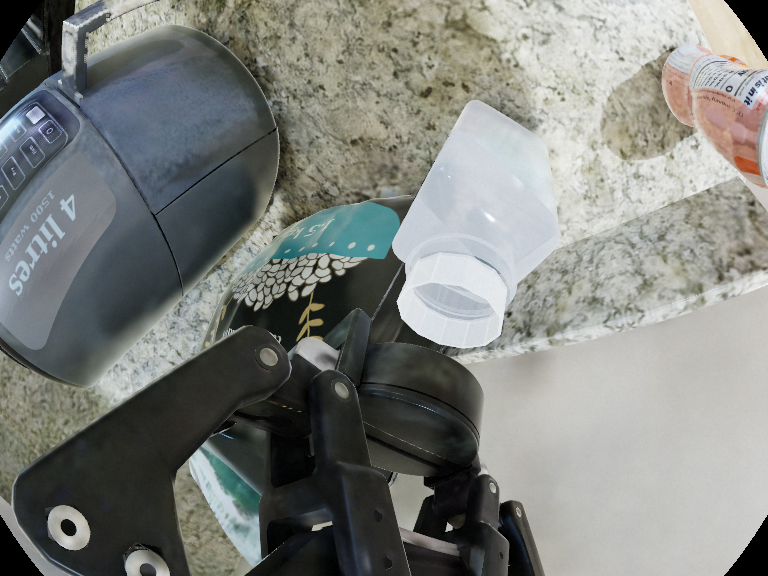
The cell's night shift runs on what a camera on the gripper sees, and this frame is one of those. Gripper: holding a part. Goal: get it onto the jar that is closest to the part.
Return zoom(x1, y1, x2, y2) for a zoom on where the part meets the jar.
zoom(290, 180, 570, 460)
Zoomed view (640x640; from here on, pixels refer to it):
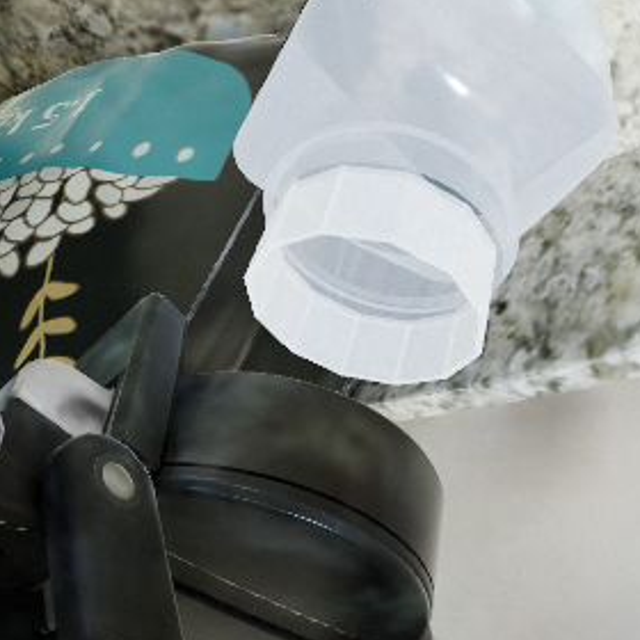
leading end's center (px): [273, 492]
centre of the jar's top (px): [363, 316]
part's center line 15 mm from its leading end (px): [248, 572]
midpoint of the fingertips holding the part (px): [255, 430]
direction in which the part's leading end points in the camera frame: [0.29, -0.55, 0.79]
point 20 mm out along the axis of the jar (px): [334, 408]
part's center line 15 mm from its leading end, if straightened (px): [240, 579]
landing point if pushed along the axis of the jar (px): [340, 299]

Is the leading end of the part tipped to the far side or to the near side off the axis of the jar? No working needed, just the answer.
far side

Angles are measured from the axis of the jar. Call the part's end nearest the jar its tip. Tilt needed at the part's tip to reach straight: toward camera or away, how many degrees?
Toward, 16.2°

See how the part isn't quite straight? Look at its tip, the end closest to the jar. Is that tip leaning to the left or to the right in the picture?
Left

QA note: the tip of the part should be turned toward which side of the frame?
Right

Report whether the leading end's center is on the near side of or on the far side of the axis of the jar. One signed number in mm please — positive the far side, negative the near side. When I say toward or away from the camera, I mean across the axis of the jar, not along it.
-3.0

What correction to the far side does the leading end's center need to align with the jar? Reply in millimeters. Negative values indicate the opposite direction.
3.0

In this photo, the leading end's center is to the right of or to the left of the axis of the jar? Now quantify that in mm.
5.0 mm left
